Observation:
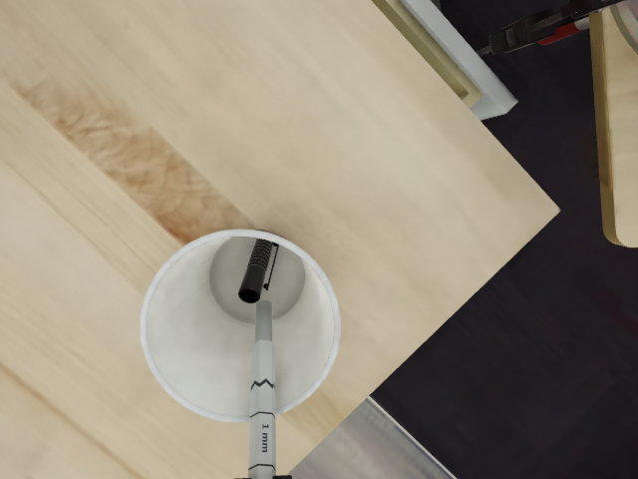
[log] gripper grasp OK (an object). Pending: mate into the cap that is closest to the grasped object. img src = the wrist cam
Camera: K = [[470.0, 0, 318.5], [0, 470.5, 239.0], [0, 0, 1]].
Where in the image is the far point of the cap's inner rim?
(247,302)
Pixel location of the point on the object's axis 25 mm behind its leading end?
(263,343)
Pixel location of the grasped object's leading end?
(264,305)
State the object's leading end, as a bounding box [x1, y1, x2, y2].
[255, 300, 272, 311]
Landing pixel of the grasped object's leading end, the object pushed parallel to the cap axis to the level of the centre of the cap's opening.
(266,297)
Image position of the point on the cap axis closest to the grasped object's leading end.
(246,304)
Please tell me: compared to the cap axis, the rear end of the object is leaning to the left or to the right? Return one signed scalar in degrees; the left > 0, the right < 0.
-10.1
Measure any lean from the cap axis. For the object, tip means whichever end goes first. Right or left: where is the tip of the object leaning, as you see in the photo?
left
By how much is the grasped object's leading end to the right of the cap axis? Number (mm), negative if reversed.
+9.2
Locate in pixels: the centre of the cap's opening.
(249,295)
